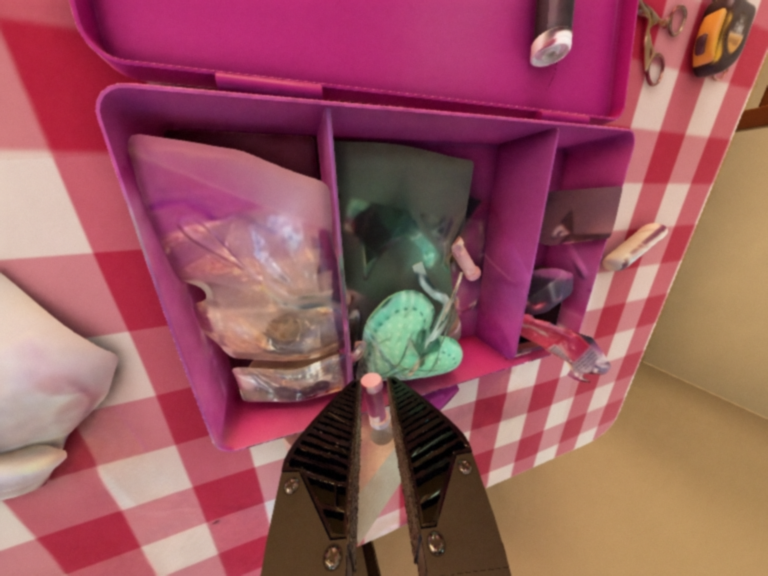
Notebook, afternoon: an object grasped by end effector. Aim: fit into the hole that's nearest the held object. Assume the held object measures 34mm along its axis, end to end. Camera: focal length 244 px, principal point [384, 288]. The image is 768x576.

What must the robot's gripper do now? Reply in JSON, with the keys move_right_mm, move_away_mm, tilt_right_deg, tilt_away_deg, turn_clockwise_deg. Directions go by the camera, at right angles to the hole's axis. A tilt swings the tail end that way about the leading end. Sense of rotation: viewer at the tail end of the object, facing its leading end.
{"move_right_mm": 0.1, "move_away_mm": 4.3, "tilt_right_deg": -1, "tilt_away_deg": -1, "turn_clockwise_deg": 0}
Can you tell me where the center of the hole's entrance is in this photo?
[382, 434]
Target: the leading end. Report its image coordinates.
[380, 421]
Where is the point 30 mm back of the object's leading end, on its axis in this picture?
[374, 383]
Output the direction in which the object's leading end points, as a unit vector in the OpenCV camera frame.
[0.10, 0.93, 0.36]
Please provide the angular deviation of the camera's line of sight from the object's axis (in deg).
41 deg
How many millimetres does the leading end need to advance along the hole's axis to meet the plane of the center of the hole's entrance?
16 mm
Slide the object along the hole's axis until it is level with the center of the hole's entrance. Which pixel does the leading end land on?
[383, 440]
